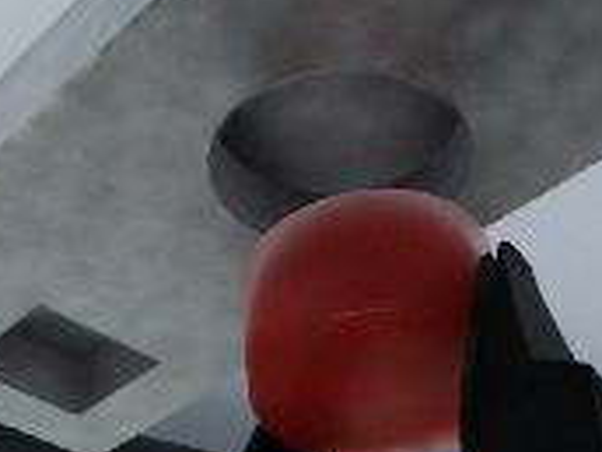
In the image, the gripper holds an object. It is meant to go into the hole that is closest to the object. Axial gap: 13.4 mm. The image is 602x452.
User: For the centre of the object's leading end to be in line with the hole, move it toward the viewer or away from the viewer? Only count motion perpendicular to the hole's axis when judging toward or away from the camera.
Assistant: Toward
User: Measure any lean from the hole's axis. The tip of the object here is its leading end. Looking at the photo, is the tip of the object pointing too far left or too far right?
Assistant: It's pointing too far left.
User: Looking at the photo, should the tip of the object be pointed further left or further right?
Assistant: It should be pointed further right.
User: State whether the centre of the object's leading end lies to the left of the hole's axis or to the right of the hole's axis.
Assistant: Right
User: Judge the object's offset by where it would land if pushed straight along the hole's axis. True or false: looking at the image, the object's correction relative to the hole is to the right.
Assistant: False
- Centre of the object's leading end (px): [366, 280]
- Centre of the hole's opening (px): [341, 166]
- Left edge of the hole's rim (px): [208, 177]
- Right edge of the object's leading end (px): [492, 263]
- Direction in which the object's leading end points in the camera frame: [-0.16, -0.77, 0.62]
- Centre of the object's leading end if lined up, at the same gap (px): [347, 250]
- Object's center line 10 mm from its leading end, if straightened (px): [372, 349]
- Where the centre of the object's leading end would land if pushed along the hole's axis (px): [360, 197]
